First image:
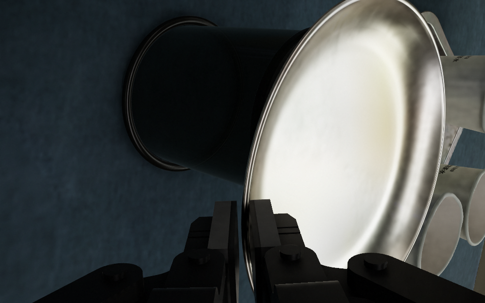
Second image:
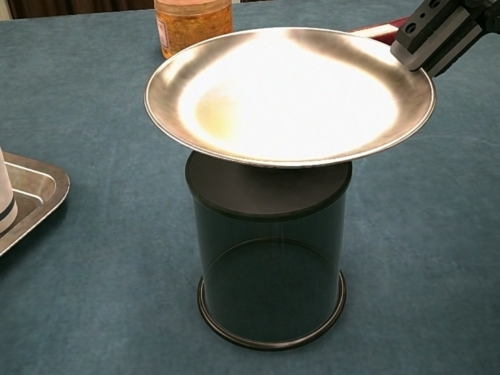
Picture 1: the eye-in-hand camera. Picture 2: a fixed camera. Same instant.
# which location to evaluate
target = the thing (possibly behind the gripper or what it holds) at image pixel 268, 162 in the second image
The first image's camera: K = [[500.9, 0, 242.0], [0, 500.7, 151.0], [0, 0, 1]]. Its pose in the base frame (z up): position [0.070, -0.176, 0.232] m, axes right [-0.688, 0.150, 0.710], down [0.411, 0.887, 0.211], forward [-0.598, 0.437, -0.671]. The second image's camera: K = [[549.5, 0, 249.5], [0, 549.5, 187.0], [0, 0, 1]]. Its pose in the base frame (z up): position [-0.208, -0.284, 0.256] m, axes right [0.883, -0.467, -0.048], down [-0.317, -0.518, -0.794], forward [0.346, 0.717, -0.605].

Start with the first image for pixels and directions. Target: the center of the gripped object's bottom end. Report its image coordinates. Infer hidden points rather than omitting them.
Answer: (339, 165)
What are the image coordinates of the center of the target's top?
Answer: (318, 119)
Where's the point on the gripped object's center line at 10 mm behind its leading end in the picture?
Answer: (359, 170)
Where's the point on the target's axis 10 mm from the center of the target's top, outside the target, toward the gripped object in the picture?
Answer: (336, 123)
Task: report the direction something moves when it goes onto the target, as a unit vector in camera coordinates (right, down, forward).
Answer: [-0.71, -0.21, 0.67]
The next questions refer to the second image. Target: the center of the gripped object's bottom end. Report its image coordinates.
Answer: (287, 106)
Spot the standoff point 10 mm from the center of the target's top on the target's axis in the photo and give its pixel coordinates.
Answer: (267, 145)
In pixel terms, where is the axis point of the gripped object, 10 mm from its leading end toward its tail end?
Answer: (287, 88)
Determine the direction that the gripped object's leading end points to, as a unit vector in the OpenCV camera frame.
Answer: [0.04, 0.79, 0.61]
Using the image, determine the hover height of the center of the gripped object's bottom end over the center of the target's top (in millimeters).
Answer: 22.5 mm
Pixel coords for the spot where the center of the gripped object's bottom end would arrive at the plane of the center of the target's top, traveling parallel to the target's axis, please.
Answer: (287, 143)
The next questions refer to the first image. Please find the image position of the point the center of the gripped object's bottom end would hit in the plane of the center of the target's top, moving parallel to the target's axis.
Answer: (297, 153)
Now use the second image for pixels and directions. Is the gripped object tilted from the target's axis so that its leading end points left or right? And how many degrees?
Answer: left, 1°
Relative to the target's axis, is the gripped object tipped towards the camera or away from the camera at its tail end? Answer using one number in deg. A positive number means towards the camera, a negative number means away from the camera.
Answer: 0
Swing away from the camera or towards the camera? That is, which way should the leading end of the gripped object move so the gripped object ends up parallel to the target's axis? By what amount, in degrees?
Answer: 0°
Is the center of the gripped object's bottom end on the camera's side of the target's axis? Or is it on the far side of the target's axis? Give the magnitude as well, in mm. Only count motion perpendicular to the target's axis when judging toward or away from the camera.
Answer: far side, 17.0 mm
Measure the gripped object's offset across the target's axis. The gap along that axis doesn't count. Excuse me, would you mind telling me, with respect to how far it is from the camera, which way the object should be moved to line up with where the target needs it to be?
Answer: Nearer the camera
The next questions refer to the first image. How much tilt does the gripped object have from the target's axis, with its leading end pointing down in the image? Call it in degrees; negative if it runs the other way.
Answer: 0
